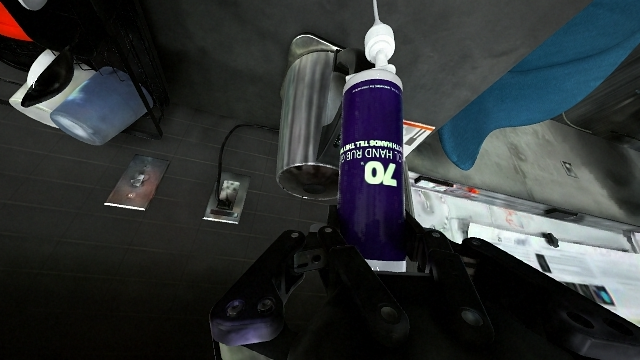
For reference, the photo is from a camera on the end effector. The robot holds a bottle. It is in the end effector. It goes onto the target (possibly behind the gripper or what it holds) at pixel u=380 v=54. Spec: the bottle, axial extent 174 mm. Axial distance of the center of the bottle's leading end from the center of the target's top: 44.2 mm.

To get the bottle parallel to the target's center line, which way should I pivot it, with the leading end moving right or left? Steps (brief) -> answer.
Leading end at (371, 87)
50 mm back along its center line: (370, 143)
If it were straight, that would be at (374, 133)
The difference has a component of 5.4 px left
At about 1.39 px/mm, that's 5.4 / 1.39 = 3.9 mm
Its rear end leans asin(3.9 / 50) = 4° that way, so its leading end points right
So: left
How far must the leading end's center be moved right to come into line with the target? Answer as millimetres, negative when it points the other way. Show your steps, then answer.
Leading end at (371, 87), target at (380, 54)
Gap along the axis ≈ 44.2 mm
Pushed straight on, it lands at (369, 55)
Its miss has a component of 10.8 px left
Scale that way ≈ 1.15 px/mm
Offset = 10.8 / 1.15 = 9.4 mm
So: 9.4
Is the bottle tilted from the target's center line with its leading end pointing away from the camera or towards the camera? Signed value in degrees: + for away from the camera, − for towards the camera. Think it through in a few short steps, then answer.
If it were straight, the bottle would be seen about 38° from end-on
It's seen about 53° from end-on
Its rear end leans 53 - 38 = 15° away from the camera, so its leading end points towards the camera
So: -15
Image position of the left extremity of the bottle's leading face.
(345, 91)
